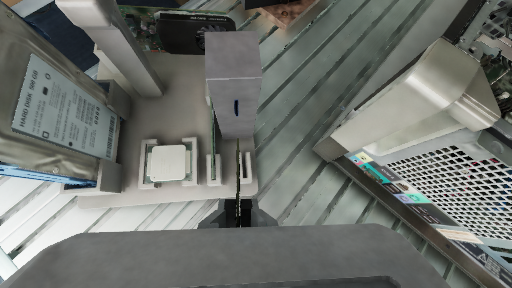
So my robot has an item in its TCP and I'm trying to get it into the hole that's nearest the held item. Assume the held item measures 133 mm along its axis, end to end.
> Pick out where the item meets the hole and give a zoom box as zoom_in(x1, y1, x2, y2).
zoom_in(140, 70, 350, 280)
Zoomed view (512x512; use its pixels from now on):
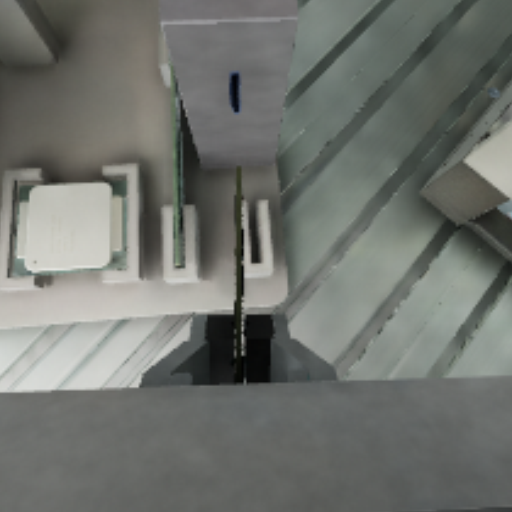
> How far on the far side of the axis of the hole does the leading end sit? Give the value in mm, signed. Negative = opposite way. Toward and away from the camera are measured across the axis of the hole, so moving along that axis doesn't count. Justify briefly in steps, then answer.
Leading end at [239, 179], hole at [235, 94]
Gap along the axis ≈ 33.2 mm
Pushed straight in, it lands at [233, 96]
Its miss has a component of 1.9 px away from the camera
Scale that way ≈ 1.19 px/mm
Offset = 1.9 / 1.19 = 1.6 mm
Final answer: 1.6
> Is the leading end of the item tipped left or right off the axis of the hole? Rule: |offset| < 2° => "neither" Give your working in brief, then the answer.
Leading end at [239, 179]
50 mm back along its center line: [239, 322]
If it were straight, that would be at [249, 322]
The difference has a component of 10.5 px left
At about 3.0 px/mm, that's 10.5 / 3.0 = 3.5 mm
Its back end leans asin(3.5 / 50) = 4° that way, so its leading end points right
Final answer: right
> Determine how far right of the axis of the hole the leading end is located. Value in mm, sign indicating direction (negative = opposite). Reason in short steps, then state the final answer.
Leading end at [239, 179], hole at [235, 94]
Gap along the axis ≈ 33.2 mm
Pushed straight in, it lands at [233, 96]
Its miss has a component of 1.5 px left
Scale that way ≈ 2.64 px/mm
Offset = 1.5 / 2.64 = 0.6 mm
Final answer: -0.6
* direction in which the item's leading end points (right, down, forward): [-0.02, -0.96, 0.28]
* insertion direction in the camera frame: [-0.09, -0.95, 0.28]
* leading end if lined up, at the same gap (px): [241, 178]
